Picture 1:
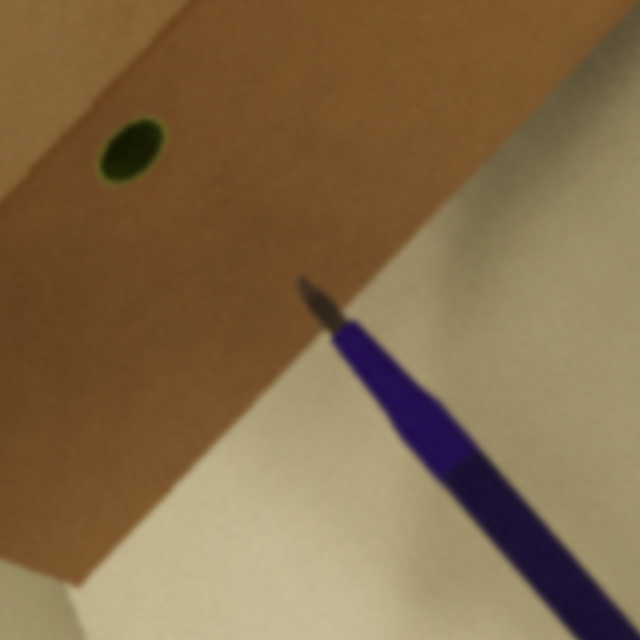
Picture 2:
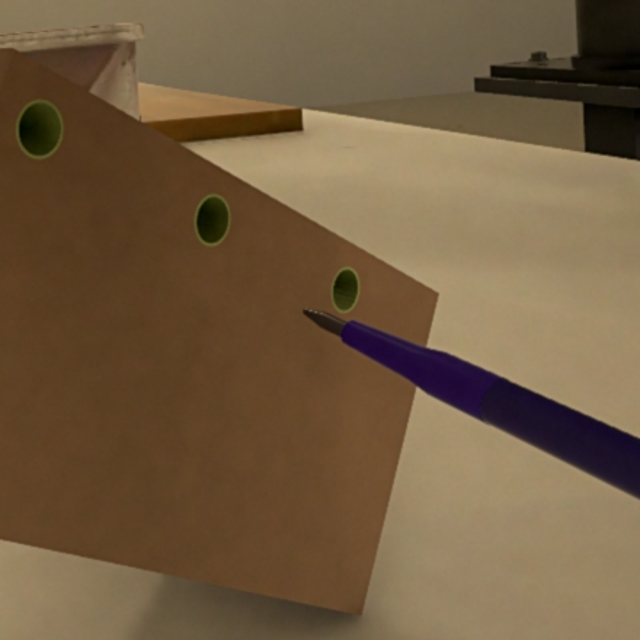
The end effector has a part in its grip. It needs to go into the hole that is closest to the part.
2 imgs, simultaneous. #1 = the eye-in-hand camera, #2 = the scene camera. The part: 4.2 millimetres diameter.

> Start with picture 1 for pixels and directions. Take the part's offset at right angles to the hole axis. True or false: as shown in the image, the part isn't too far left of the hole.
True
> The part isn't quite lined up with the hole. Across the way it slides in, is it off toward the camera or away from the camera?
away
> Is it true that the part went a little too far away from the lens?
Yes
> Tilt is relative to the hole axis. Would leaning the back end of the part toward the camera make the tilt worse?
No
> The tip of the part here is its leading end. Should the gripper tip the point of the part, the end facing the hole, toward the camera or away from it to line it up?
Away from it
